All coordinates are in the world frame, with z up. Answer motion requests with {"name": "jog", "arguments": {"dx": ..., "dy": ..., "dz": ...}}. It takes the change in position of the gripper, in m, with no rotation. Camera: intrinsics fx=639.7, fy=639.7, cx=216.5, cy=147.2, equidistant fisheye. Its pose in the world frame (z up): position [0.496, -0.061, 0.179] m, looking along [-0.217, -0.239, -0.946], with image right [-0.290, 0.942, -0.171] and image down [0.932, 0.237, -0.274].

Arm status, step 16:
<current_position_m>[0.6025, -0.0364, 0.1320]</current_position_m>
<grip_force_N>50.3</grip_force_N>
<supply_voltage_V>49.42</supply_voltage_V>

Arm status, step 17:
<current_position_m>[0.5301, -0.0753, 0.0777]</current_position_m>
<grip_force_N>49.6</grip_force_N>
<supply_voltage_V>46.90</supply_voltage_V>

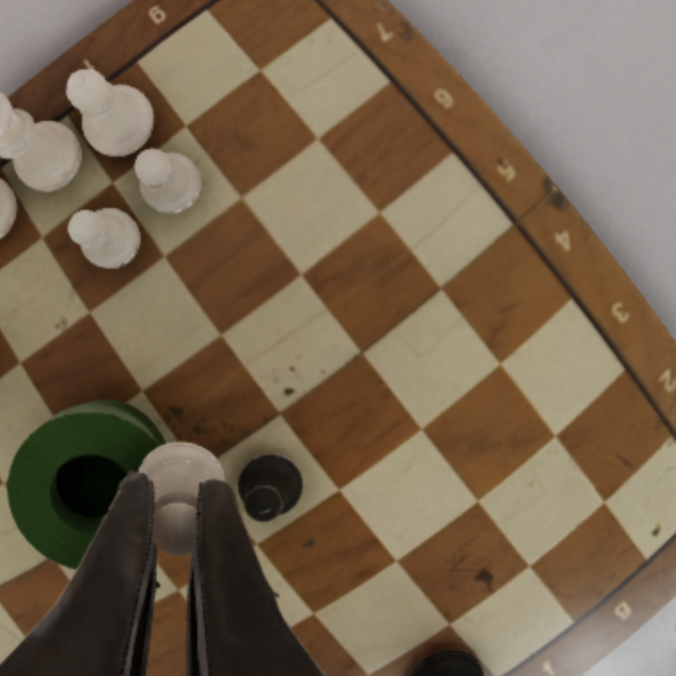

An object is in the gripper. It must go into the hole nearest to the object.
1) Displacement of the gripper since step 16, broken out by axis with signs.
[-0.0724, -0.0389, -0.0543]
